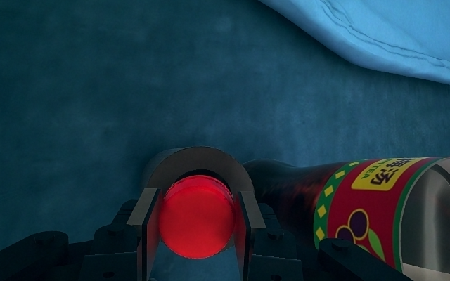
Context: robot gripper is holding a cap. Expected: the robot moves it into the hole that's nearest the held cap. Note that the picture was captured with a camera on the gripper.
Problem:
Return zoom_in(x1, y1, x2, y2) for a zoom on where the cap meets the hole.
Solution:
zoom_in(130, 150, 250, 270)
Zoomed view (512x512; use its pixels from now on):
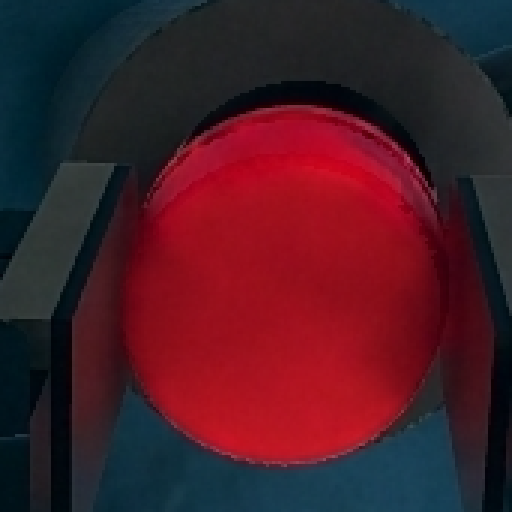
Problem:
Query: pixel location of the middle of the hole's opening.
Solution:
(298, 220)
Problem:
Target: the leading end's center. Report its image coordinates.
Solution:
(291, 255)
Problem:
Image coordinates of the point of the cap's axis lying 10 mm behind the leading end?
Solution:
(290, 292)
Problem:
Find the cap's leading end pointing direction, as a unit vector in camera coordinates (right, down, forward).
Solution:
[-0.06, -0.16, 0.98]
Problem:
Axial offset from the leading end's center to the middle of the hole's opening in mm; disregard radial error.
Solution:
Unclear when looking along the axis: roughly 7 to 26 mm. A look from the side would settle it.
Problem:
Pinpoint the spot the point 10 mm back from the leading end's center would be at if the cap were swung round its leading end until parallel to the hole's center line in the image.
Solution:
(287, 274)
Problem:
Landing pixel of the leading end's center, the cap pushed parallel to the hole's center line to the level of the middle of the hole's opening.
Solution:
(297, 222)
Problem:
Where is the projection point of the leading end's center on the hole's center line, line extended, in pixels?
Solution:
(292, 252)
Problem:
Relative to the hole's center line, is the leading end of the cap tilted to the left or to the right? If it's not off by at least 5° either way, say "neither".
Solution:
neither
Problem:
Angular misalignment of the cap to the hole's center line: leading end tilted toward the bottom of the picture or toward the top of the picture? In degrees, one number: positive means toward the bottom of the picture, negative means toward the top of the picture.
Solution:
-10.0
